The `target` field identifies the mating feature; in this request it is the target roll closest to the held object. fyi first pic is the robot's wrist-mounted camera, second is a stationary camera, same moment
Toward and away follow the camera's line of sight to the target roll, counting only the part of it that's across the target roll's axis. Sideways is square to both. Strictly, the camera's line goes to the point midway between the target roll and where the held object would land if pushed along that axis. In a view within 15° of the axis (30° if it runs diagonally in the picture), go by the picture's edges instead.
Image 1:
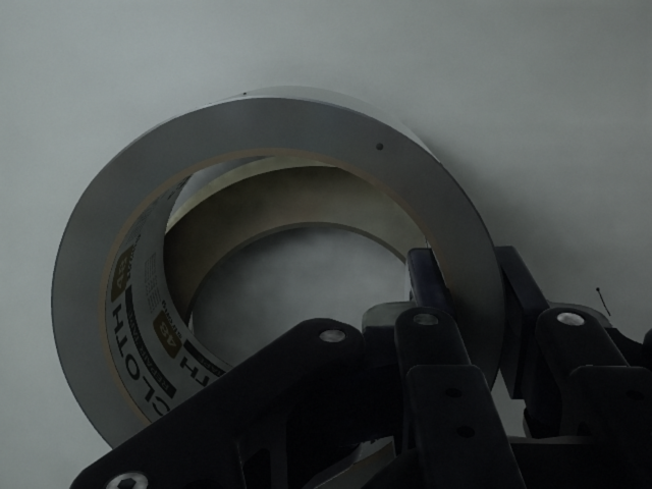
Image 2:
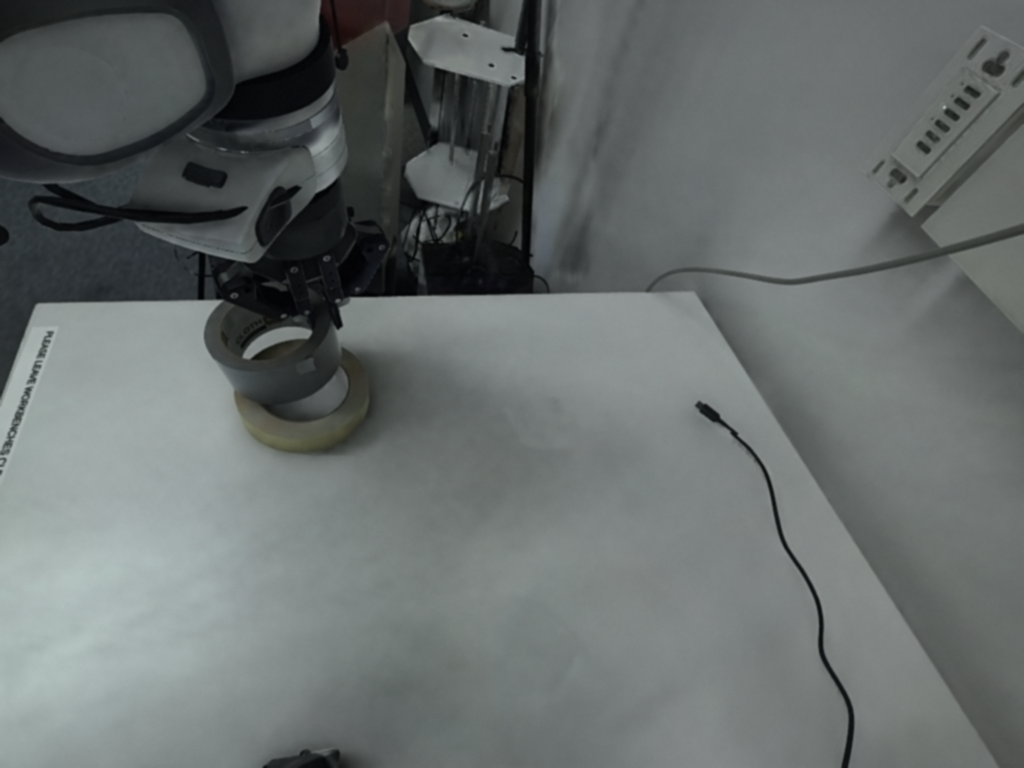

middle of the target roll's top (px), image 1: [311, 345]
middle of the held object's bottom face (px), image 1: [294, 263]
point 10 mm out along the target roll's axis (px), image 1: [315, 359]
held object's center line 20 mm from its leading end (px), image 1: [288, 285]
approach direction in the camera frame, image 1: [-0.12, -0.29, 0.95]
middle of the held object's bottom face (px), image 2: [285, 358]
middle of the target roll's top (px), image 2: [303, 385]
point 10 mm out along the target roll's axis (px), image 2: [302, 378]
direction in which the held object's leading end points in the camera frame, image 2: [-0.08, 0.56, 0.83]
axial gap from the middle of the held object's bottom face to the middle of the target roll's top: 7.9 mm
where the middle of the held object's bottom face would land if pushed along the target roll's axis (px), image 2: [286, 363]
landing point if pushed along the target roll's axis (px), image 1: [292, 255]

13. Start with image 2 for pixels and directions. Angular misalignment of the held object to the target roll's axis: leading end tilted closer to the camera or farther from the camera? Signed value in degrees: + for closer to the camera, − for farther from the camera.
-0.5

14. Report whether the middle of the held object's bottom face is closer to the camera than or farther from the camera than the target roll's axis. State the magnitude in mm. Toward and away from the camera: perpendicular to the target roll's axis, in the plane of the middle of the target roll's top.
28.8 mm farther

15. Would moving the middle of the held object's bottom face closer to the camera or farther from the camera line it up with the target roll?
closer
